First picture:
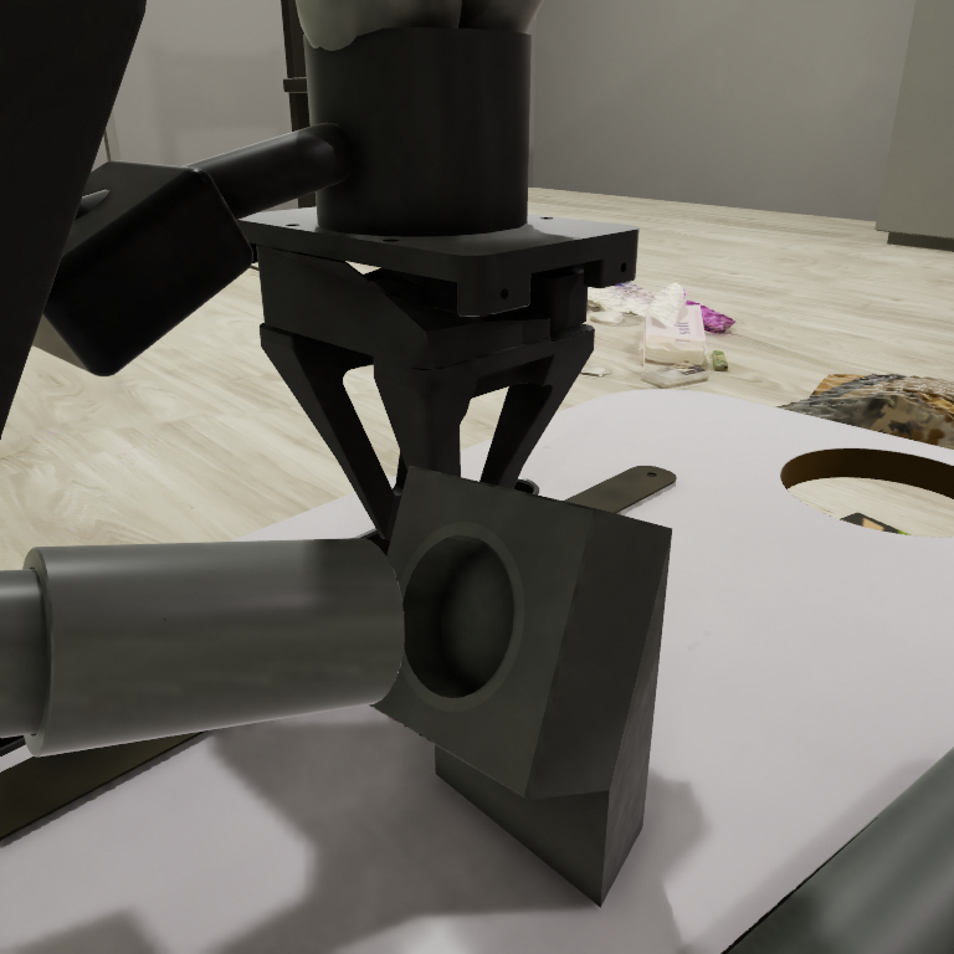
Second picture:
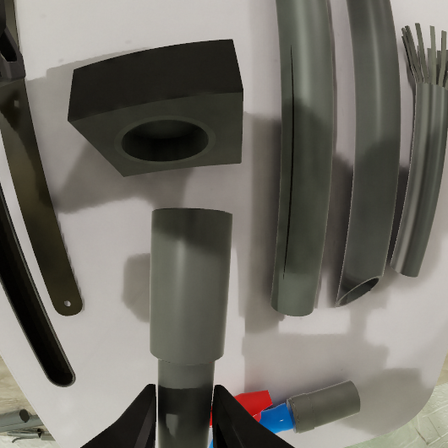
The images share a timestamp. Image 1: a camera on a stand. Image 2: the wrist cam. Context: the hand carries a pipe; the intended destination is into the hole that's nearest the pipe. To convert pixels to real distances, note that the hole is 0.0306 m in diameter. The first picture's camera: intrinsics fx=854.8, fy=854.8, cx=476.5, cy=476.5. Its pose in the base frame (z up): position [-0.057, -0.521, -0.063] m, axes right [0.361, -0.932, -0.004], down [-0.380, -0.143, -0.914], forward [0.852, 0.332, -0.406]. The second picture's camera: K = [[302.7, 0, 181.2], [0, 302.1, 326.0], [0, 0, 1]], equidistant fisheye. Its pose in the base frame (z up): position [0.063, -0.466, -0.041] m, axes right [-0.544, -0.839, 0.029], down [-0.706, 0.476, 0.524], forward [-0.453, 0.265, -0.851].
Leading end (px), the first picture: (362, 620)
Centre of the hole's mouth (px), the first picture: (454, 614)
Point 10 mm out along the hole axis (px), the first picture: (414, 610)
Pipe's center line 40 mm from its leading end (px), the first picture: (98, 644)
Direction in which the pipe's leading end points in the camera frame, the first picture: [0.81, 0.02, 0.59]
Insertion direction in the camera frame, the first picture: [0.70, 0.18, 0.69]
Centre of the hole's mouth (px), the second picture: (165, 143)
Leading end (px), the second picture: (192, 212)
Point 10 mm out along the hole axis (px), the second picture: (166, 167)
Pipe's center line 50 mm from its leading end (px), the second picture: (186, 355)
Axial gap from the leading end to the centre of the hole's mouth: 27 mm
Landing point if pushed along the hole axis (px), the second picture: (187, 141)
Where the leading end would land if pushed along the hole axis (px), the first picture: (480, 630)
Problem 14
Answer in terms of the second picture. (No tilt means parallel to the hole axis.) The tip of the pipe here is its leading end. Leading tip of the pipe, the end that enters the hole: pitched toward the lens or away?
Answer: Toward the lens
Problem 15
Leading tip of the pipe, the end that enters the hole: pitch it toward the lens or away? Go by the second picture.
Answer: Away
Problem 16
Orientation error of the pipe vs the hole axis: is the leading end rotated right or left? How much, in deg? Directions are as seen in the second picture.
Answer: Right, 5°
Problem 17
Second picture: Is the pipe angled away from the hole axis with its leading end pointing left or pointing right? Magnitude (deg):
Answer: Right, 5°
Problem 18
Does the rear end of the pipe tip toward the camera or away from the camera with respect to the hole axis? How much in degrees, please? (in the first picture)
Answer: Away, 9°
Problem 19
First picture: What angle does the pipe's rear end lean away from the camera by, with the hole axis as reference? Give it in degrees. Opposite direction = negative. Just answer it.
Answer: 9
